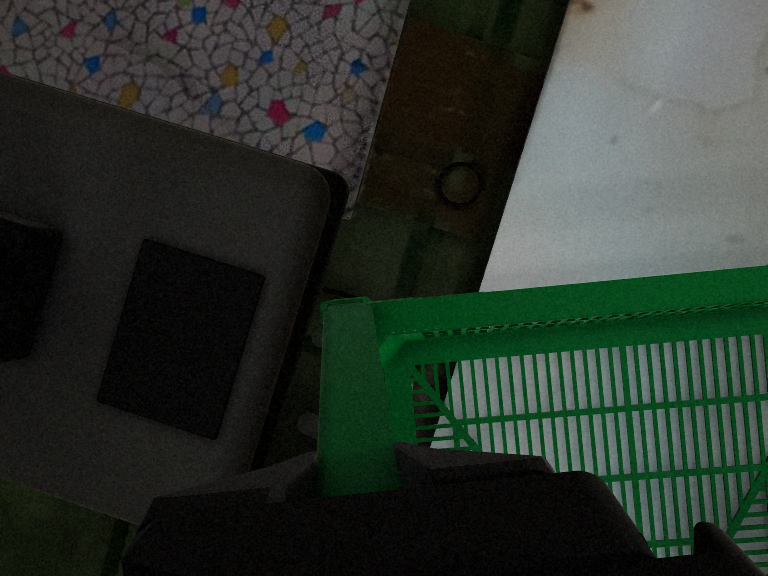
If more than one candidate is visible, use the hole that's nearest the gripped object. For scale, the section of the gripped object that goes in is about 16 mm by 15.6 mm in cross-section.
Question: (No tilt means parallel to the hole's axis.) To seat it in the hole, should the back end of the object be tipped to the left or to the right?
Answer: left
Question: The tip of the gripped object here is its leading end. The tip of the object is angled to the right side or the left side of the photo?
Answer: It is angled to the left side.
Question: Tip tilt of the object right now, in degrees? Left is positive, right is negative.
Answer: +8°
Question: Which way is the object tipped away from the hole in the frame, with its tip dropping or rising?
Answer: rising
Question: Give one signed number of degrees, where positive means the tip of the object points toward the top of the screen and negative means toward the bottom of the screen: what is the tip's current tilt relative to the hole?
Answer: 13
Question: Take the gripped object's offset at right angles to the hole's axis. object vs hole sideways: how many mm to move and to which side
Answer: 2.4 mm, left
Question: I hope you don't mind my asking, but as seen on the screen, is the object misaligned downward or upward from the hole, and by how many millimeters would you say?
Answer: Upward, 0.7 mm
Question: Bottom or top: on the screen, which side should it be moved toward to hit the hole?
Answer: bottom
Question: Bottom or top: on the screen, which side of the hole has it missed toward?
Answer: top
